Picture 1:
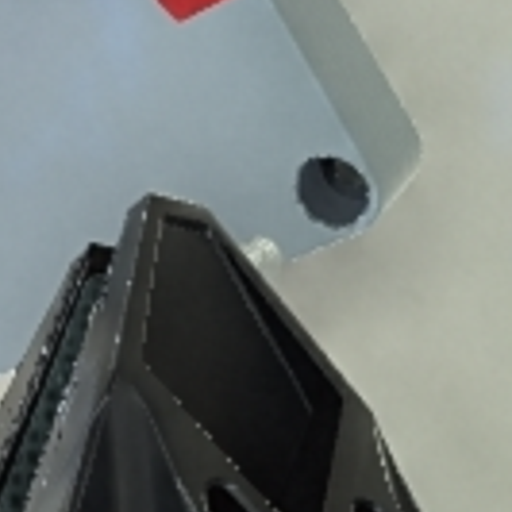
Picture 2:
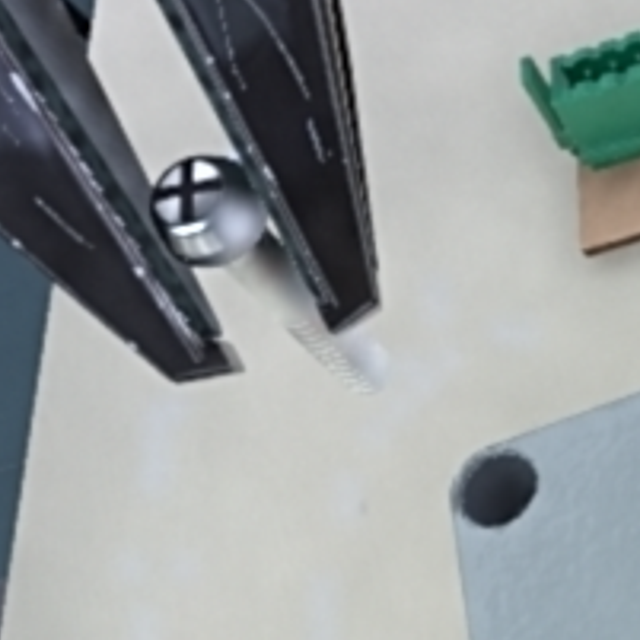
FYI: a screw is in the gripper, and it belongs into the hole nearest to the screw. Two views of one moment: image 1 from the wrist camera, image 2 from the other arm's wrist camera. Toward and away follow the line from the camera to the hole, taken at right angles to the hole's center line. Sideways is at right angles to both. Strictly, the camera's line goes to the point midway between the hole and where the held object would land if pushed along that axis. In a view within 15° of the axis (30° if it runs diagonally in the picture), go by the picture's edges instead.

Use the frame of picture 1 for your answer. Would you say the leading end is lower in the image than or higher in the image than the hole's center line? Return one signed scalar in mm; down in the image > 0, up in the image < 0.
-0.3

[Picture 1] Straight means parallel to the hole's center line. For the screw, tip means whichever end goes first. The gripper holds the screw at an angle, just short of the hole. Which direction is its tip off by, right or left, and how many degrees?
Right, 9 degrees

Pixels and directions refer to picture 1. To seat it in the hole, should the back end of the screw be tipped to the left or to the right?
right

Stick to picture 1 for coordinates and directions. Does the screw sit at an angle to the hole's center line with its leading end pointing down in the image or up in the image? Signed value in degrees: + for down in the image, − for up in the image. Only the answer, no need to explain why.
+2

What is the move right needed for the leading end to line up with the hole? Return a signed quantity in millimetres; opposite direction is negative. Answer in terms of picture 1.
+0.4

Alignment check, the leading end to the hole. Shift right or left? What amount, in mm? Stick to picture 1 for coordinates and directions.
Right, 0.4 mm
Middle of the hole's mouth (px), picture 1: x=331, y=192
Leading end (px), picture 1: x=266, y=256
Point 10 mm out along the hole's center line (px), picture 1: x=304, y=222
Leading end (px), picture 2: x=373, y=375
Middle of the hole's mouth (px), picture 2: x=497, y=488
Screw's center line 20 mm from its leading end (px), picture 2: x=225, y=227
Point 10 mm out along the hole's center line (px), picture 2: x=441, y=436
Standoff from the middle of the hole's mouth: 20.6 mm
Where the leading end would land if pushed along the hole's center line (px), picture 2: x=500, y=491
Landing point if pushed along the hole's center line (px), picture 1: x=327, y=189
